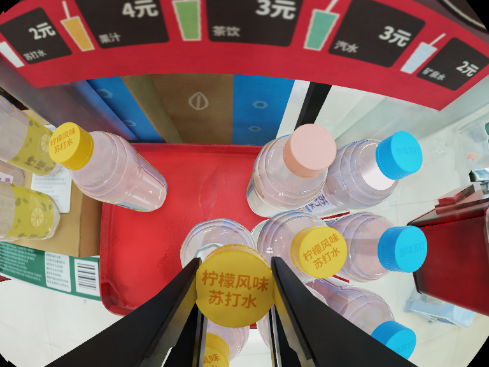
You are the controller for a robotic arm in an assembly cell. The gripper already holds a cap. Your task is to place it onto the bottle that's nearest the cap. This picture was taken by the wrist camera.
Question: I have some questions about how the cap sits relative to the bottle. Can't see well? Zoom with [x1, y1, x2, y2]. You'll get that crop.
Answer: [150, 220, 290, 360]
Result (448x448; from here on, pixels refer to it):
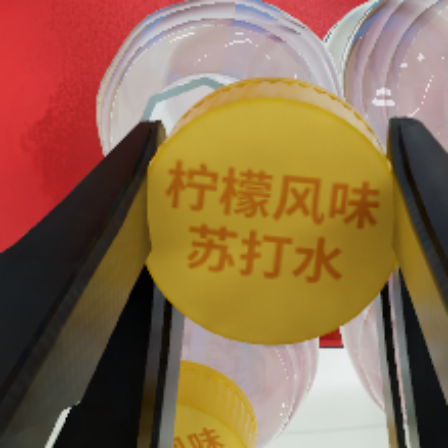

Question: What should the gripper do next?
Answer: Swing the cap's back end 2° toward the top of the picture, pivoting on its leading end. Shift the cap 11.0 mm left and 1.4 mm toward the top of the picture. Then guide it straight on.

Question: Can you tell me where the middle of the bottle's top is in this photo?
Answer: (204, 152)

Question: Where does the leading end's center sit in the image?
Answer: (272, 190)

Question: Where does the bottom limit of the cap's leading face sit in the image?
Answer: (273, 298)

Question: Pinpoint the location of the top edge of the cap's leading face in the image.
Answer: (272, 76)

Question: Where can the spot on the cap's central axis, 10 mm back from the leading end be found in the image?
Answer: (270, 209)

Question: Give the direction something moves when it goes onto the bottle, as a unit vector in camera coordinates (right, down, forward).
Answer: [-0.05, 0.20, 0.98]

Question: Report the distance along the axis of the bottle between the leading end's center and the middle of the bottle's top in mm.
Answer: Can't tell exactly from nearly end-on: roughly 23 to 37 mm. A side view would settle it.

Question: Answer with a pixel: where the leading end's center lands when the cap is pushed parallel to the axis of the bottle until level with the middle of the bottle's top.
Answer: (270, 160)
